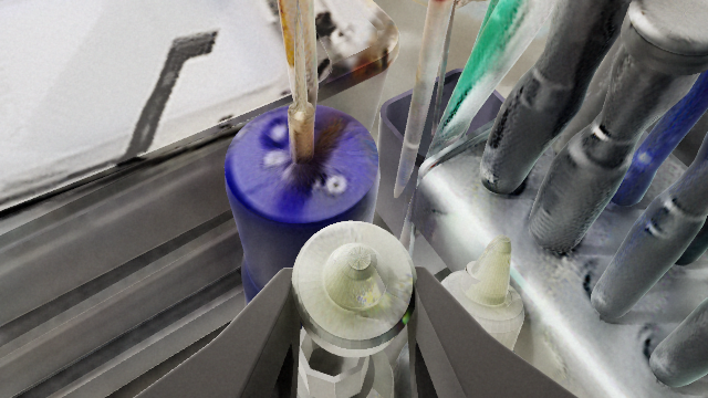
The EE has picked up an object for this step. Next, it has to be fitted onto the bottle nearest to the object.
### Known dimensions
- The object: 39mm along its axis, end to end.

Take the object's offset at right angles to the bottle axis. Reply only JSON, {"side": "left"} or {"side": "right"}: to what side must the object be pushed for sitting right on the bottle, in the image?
{"side": "left"}
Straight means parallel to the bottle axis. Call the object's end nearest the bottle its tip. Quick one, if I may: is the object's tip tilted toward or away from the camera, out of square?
Away
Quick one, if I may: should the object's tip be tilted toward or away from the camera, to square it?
Toward
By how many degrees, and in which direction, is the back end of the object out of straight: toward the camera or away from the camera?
14°, toward the camera
